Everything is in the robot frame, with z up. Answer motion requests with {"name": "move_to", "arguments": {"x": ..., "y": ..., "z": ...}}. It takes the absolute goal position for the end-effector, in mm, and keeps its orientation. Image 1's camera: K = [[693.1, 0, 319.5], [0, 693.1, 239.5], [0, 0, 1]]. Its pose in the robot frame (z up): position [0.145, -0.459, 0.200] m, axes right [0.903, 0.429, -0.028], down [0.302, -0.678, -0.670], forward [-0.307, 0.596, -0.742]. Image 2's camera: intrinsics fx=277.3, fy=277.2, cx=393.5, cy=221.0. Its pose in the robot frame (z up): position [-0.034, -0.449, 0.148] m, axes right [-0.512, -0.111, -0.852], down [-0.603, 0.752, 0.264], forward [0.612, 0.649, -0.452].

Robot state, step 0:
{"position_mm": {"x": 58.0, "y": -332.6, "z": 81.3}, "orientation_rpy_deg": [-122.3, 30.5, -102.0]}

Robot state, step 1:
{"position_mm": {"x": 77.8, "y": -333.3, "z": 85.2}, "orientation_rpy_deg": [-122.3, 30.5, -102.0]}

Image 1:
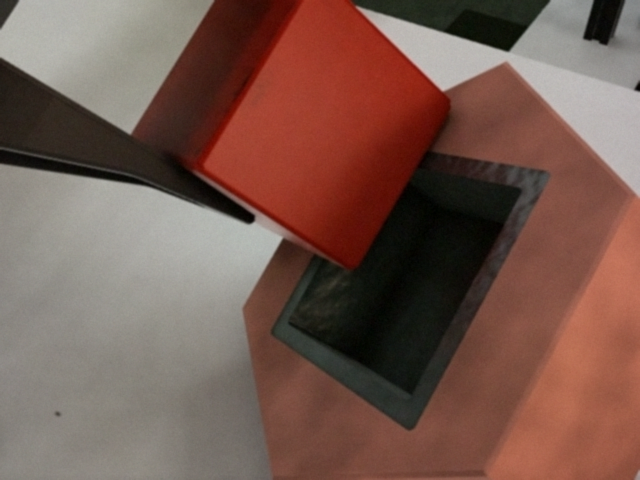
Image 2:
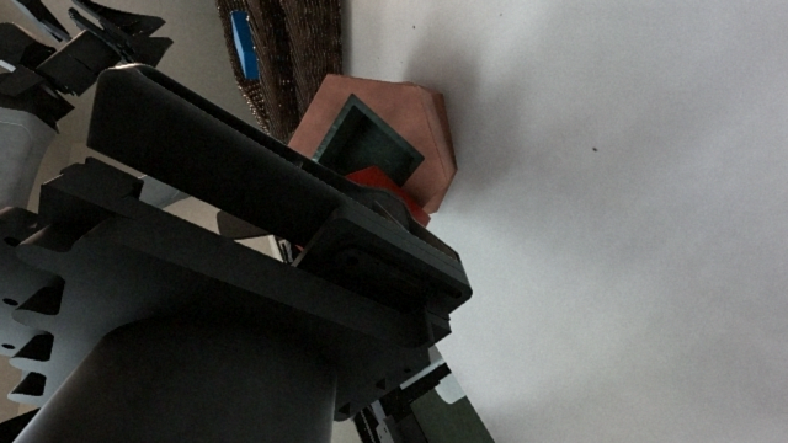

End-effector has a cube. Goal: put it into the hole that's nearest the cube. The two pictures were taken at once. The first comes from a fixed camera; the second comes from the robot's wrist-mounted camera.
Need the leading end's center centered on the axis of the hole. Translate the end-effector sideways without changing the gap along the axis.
{"name": "move_to", "arguments": {"x": 100.7, "y": -363.5, "z": 90.3}}

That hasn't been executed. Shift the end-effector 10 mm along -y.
{"name": "move_to", "arguments": {"x": 77.8, "y": -343.3, "z": 85.2}}

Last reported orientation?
[-122.3, 30.5, -102.0]

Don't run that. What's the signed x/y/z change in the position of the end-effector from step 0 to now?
{"x": 19.8, "y": -0.7, "z": 3.9}
